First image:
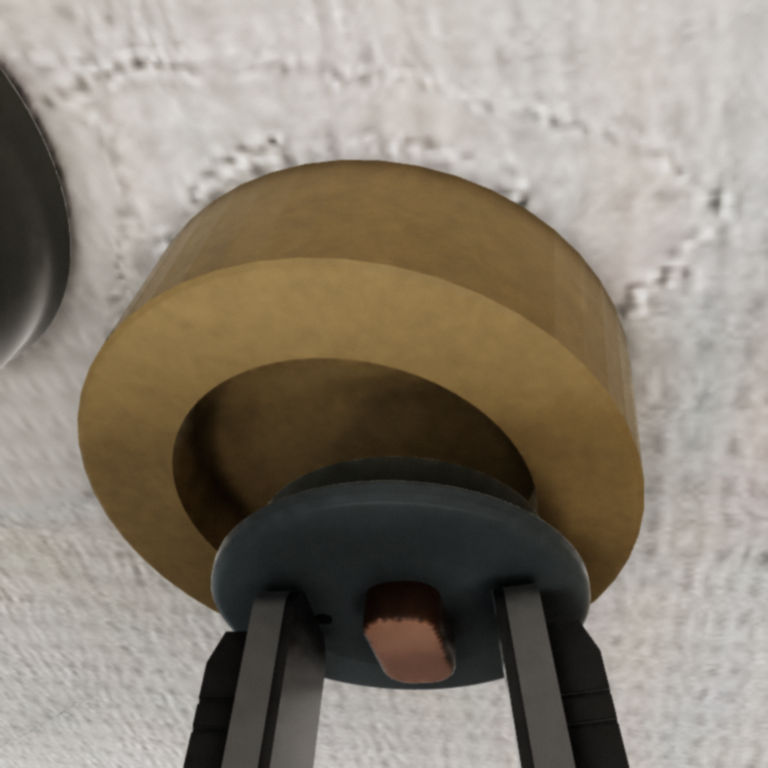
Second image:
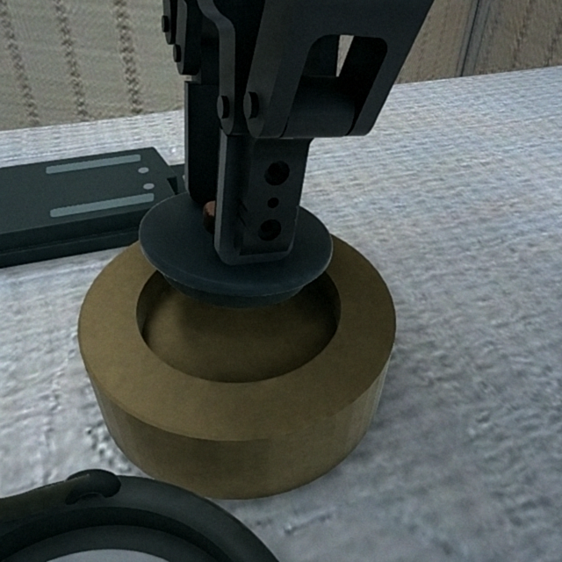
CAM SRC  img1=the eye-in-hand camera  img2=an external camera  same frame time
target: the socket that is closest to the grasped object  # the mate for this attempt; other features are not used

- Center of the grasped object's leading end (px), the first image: (401,544)
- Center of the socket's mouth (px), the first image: (351,503)
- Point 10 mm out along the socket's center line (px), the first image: (340,546)
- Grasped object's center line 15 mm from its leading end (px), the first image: (398,624)
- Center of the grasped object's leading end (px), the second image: (235,262)
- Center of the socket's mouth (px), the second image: (239,300)
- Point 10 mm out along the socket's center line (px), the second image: (239,277)
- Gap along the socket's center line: 7.7 mm
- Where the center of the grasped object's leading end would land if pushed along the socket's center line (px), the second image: (236,280)
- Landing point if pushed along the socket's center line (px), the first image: (407,510)
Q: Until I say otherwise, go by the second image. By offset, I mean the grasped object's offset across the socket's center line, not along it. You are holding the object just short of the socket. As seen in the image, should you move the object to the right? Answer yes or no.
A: Yes
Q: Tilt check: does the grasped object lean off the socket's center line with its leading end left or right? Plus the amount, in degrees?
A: Left, 6°
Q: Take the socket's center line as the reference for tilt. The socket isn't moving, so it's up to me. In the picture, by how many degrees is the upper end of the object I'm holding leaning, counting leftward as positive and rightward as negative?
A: -6°
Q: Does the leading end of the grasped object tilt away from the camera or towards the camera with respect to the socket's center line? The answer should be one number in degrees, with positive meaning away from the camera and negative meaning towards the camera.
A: -6
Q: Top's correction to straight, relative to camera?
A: 6° toward the camera.
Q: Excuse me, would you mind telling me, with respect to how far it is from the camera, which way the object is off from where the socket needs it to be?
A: Too far from the camera
